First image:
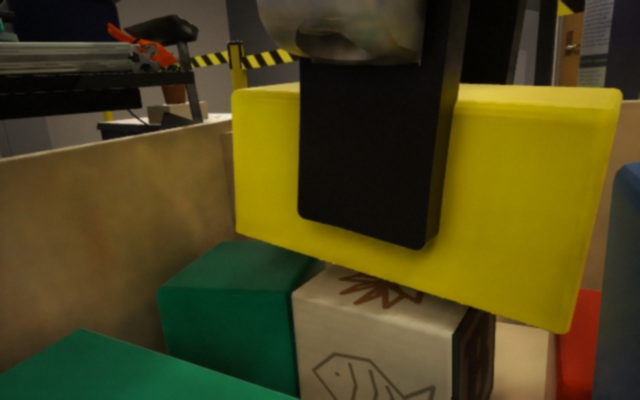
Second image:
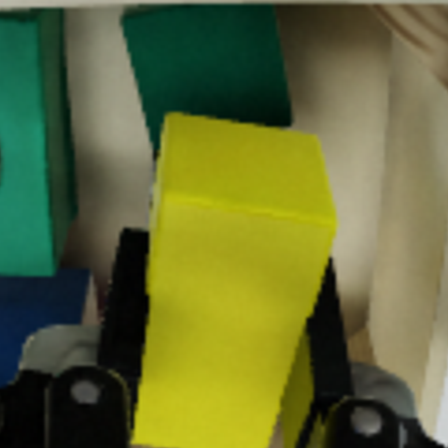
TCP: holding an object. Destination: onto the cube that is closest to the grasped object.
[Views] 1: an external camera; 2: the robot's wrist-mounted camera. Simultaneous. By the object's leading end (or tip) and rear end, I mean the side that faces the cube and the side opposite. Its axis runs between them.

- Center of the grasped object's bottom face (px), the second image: (217, 250)
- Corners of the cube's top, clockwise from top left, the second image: (151, 157), (302, 176), (275, 300), (136, 283)
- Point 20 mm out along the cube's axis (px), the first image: (396, 174)
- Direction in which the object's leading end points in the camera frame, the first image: [0.00, 0.95, 0.33]
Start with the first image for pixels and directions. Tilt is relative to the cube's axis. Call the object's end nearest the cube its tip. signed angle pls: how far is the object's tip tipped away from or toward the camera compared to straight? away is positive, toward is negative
+3°
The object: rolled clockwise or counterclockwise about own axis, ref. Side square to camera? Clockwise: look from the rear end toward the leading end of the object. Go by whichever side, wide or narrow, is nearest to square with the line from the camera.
Clockwise
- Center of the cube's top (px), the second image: (216, 232)
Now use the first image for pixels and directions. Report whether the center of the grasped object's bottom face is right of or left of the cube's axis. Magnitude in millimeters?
Right, 0.4 mm
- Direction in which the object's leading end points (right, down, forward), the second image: [0.03, -0.54, 0.84]
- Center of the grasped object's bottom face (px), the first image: (400, 243)
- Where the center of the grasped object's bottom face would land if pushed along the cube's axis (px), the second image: (217, 233)
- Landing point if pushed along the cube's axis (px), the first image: (400, 275)
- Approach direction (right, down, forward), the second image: [0.00, -0.47, 0.88]
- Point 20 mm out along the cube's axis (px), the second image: (217, 286)
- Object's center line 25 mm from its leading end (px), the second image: (214, 333)
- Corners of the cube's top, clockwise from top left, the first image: (287, 292), (365, 238), (500, 260), (453, 337)
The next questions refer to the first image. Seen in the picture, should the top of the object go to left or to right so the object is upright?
left
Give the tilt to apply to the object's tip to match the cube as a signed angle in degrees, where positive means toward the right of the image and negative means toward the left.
+4°
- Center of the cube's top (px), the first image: (398, 275)
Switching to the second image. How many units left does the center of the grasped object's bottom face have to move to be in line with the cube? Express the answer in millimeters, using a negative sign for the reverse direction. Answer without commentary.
0.2
